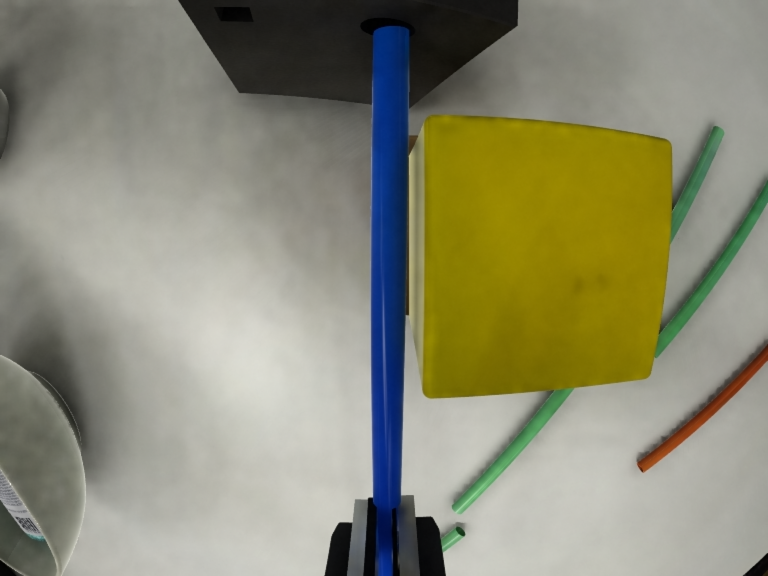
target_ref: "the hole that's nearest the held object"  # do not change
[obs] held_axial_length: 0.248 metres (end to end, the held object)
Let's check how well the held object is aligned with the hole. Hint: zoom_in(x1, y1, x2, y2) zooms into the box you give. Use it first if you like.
zoom_in(290, 0, 460, 170)
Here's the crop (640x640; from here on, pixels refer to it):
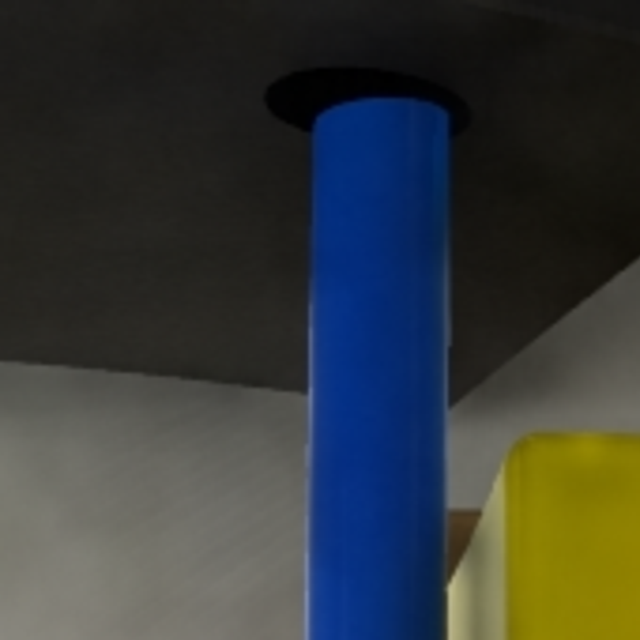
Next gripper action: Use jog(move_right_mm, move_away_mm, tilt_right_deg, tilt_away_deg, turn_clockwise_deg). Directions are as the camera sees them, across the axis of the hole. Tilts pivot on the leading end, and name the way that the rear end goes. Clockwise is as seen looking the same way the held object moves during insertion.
jog(-0.9, 0.0, -6, -1, 0)
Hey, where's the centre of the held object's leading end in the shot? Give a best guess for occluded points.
(381, 118)
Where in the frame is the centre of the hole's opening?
(368, 108)
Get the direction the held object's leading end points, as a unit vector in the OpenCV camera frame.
[0.00, -0.97, -0.23]
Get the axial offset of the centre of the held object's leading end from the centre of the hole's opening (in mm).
1 mm
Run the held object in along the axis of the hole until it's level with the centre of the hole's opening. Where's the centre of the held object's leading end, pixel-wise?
(382, 109)
